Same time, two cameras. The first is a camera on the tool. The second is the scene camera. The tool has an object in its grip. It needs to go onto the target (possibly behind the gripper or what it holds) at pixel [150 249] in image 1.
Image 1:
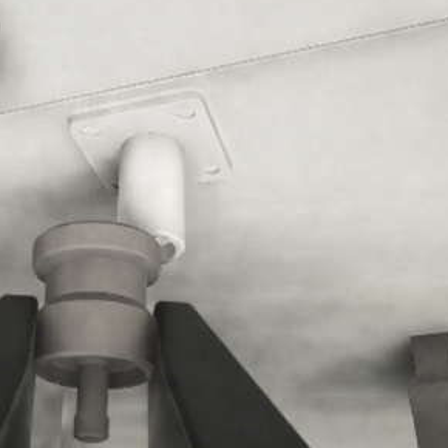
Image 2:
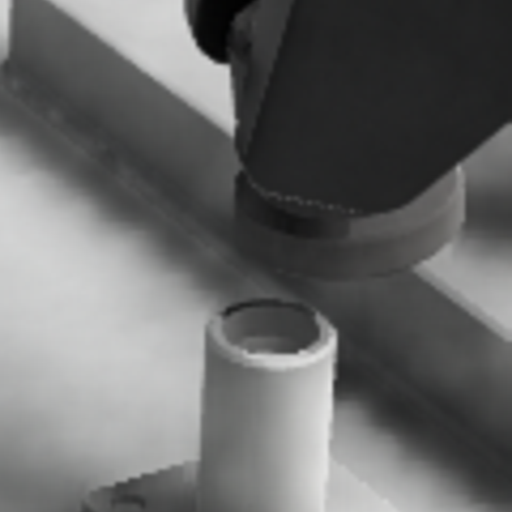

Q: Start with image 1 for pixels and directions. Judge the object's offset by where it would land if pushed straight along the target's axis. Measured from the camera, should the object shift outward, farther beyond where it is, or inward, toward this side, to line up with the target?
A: Outward

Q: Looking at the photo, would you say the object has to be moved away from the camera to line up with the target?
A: Yes

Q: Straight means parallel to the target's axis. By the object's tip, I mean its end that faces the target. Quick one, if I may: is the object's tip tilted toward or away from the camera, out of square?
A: Toward

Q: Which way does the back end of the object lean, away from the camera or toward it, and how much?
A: Away from the camera, 7 degrees.

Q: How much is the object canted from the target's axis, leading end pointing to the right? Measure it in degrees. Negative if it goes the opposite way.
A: -1

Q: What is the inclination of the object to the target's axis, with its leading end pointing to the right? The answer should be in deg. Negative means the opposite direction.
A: -1

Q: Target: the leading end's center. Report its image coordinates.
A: (97, 246)

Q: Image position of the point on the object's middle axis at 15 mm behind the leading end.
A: (93, 373)

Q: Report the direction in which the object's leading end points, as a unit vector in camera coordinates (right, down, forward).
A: [0.06, -0.90, 0.44]

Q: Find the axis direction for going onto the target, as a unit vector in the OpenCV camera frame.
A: [0.08, -0.84, 0.54]

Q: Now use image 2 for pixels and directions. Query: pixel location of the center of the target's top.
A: (270, 330)

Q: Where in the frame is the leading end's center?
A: (348, 223)

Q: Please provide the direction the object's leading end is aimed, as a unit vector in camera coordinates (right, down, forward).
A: [0.18, 0.81, 0.55]

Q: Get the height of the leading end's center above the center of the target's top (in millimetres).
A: 3.7

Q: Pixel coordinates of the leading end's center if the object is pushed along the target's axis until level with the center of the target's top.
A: (345, 272)

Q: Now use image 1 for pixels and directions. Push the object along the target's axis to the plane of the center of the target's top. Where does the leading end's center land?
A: (98, 219)

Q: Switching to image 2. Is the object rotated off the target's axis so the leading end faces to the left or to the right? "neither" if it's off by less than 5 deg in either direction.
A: right

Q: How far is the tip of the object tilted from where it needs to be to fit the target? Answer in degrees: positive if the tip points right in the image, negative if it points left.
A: +6°
